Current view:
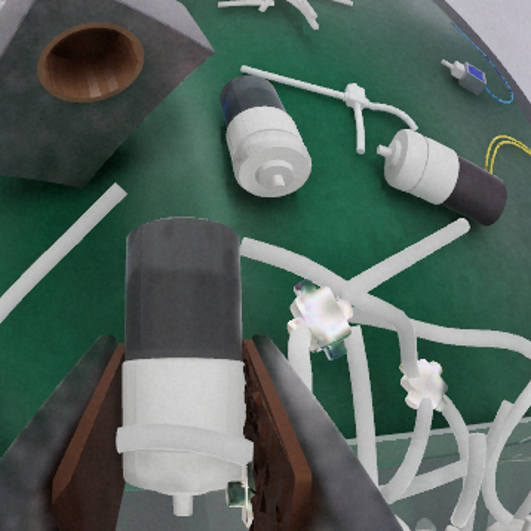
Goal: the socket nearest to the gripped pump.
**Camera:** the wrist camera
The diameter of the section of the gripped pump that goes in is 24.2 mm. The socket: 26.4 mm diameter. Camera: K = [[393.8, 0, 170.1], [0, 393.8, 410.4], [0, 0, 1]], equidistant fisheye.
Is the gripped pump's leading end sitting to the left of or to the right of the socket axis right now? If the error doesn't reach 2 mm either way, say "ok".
Right
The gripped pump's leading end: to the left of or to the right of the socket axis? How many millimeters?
9.2 mm right
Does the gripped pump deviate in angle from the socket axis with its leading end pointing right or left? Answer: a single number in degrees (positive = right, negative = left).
15
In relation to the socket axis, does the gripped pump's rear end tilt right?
No
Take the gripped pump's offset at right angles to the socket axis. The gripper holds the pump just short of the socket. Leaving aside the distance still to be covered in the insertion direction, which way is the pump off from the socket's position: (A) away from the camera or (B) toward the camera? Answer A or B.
A
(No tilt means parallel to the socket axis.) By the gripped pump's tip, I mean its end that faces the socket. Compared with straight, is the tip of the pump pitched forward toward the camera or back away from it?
The tip is pitched forward toward the camera.
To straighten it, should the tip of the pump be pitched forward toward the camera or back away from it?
The tip should be pitched back away from the camera.
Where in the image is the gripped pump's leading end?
[183, 231]
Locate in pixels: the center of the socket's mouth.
[91, 64]
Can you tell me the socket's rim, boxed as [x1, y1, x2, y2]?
[44, 27, 137, 98]
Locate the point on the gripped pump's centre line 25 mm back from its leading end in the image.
[183, 343]
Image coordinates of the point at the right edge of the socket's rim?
[137, 51]
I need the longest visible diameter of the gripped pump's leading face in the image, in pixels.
101
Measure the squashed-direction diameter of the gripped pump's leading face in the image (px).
39
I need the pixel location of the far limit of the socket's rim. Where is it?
[102, 95]
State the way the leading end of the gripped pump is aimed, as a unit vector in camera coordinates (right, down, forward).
[0.00, -1.00, -0.05]
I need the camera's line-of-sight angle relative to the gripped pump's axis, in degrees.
67
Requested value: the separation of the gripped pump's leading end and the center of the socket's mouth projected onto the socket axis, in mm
61.2
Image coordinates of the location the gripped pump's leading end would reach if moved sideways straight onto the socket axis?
[136, 228]
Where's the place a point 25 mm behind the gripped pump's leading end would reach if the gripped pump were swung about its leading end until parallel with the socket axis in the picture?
[214, 337]
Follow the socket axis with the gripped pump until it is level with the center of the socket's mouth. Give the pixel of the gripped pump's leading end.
[128, 72]
